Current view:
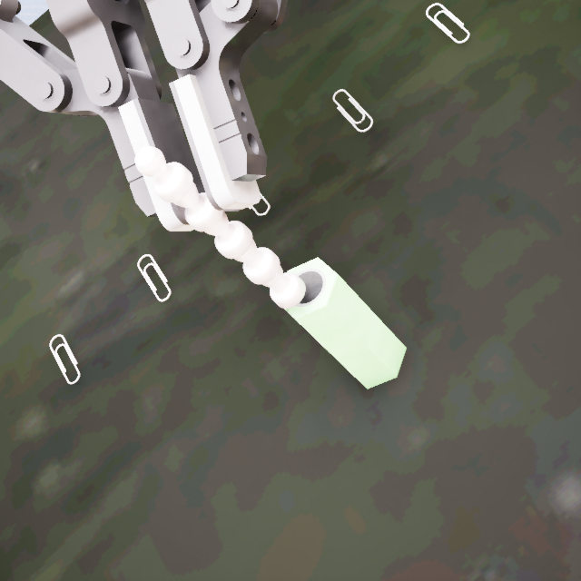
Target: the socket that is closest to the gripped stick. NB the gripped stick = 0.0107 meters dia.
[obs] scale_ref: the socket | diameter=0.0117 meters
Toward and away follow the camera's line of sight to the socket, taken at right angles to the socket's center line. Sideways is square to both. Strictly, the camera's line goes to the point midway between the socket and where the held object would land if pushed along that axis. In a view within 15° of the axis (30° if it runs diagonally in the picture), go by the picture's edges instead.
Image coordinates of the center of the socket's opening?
(306, 287)

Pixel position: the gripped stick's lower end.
(291, 293)

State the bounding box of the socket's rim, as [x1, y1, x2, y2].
[290, 271, 323, 303]

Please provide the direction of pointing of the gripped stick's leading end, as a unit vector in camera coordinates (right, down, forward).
[0.49, 0.46, 0.74]

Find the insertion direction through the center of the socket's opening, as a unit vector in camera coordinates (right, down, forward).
[0.48, 0.48, 0.73]

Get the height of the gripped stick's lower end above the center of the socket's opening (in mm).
6.8 mm

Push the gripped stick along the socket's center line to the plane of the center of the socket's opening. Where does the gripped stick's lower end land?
(301, 304)

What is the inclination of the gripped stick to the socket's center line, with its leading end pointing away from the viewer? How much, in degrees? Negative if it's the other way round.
+1

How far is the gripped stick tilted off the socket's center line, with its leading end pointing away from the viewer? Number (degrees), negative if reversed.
+1

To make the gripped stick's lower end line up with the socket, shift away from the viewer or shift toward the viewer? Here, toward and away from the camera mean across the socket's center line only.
away

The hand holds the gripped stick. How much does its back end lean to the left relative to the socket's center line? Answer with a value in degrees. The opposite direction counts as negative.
+1

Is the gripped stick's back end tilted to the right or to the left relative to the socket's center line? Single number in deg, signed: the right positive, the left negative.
-1

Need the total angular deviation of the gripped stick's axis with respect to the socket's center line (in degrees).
1 degree
